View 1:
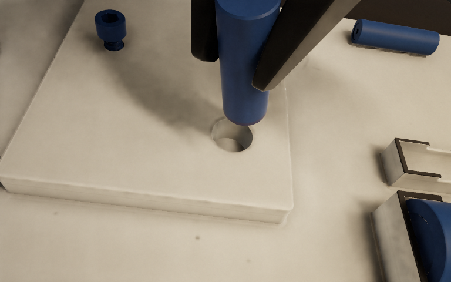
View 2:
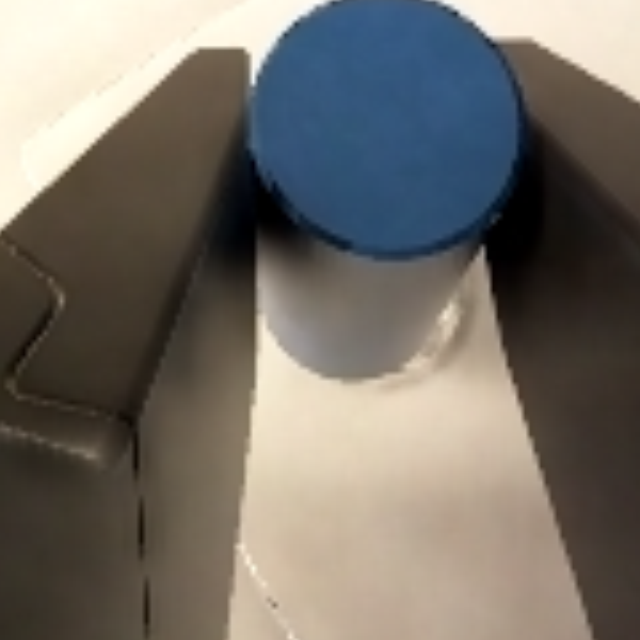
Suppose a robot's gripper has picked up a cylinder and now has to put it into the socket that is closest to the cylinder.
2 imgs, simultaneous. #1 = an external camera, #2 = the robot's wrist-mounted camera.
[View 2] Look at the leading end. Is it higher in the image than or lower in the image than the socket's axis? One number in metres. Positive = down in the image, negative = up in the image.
-0.0007

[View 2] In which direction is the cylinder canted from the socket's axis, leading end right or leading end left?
left

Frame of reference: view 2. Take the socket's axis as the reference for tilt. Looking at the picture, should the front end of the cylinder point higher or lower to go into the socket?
higher

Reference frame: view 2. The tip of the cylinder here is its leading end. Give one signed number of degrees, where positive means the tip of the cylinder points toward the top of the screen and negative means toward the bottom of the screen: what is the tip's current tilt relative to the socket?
-13

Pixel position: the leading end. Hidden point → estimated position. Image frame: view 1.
[245, 107]

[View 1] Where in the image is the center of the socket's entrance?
[232, 134]

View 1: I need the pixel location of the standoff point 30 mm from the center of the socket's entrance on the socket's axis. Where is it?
[246, 82]

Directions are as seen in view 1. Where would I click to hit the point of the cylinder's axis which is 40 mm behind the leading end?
[247, 23]

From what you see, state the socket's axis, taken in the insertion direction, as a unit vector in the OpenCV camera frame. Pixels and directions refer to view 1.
[-0.15, 0.58, 0.80]

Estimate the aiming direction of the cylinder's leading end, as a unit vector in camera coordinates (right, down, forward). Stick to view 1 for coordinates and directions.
[0.04, 0.46, 0.89]

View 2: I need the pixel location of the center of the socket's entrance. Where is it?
[375, 284]

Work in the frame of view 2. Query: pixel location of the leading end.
[349, 284]

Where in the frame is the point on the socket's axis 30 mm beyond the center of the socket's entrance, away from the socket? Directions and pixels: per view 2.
[376, 298]

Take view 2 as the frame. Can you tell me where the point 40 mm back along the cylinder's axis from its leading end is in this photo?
[378, 159]

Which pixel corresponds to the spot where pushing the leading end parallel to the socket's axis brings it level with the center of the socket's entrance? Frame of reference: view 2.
[352, 277]

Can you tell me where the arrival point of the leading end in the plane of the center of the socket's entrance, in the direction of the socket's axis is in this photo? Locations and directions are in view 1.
[235, 138]
